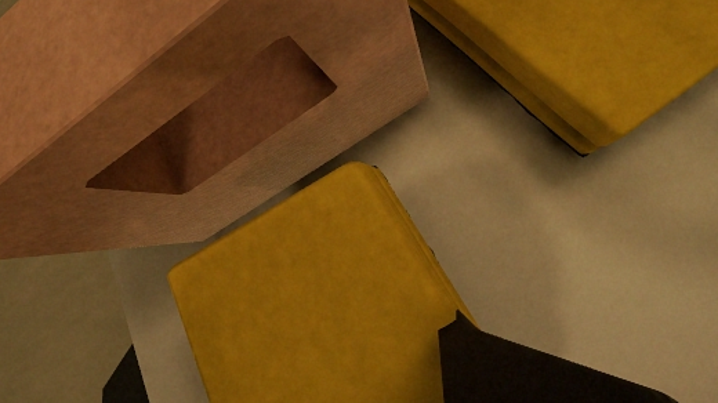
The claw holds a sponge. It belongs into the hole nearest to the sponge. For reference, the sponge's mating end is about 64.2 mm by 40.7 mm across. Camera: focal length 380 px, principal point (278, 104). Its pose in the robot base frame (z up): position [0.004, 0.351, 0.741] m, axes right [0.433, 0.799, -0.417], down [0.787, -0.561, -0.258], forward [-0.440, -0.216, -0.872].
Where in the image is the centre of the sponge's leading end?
(280, 212)
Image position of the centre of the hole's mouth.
(223, 132)
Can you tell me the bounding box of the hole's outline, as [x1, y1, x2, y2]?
[79, 32, 339, 195]
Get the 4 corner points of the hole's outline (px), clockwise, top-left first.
(79, 187), (286, 32), (339, 88), (183, 195)
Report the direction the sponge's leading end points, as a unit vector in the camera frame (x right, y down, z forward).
[-0.44, -0.81, 0.38]
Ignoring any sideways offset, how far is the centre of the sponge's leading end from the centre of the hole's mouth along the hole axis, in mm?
22.1 mm
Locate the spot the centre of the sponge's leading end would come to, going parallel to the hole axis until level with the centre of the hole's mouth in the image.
(251, 153)
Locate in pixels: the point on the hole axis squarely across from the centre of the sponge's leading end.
(255, 203)
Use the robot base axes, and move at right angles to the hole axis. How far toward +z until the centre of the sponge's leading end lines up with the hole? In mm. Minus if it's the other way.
+23.4
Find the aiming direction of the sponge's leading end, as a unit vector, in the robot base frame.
[-1.00, 0.02, 0.06]
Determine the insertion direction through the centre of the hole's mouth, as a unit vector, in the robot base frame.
[-1.00, 0.00, 0.00]
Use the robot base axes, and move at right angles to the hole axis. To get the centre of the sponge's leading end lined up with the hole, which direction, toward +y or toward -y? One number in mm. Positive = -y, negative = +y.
-4.1
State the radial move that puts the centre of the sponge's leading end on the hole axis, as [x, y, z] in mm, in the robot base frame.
[0.0, 4.1, 23.4]
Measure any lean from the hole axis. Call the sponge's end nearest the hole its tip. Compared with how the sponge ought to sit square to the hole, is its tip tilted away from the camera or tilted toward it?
Toward it
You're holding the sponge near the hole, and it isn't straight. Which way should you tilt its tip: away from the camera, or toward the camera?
away
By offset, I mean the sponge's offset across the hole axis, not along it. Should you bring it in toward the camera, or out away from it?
In toward the camera
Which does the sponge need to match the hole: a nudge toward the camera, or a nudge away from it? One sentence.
It needs a nudge toward the camera.
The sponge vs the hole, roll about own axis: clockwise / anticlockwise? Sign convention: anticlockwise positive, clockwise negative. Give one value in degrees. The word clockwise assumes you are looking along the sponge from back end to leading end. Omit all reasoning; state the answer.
0
